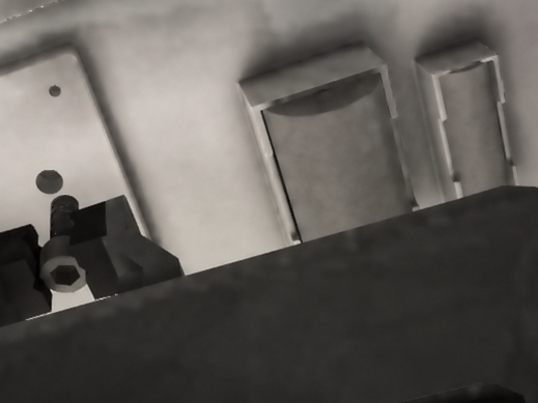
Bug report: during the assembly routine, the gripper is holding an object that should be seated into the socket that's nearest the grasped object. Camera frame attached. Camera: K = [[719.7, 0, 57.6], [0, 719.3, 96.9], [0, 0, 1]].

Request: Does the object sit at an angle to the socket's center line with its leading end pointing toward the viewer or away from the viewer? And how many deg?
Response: toward, 7°
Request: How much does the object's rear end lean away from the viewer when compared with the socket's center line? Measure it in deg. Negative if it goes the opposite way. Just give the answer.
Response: 7
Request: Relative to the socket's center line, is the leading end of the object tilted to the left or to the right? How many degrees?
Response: left, 3°
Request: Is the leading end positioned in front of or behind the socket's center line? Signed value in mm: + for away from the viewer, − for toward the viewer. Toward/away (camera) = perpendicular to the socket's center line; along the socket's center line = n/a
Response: -8.4
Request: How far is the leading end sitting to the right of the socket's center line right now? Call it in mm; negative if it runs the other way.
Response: 5.3
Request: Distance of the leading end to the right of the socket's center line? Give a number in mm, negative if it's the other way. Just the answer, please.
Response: 5.3
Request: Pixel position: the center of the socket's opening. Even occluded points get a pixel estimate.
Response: [49, 182]
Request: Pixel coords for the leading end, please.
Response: [64, 205]
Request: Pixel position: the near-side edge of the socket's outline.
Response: [50, 169]
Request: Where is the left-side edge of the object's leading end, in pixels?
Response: [50, 204]
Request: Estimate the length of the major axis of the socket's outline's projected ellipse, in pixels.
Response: 27 px
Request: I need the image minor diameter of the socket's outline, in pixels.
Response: 24 px
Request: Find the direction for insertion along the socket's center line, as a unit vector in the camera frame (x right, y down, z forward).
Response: [0.05, -0.38, 0.92]
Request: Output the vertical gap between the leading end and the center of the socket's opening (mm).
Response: 27.5 mm
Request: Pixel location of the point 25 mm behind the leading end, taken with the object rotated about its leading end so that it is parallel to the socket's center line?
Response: [60, 256]
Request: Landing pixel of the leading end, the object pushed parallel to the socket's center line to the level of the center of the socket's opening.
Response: [68, 160]
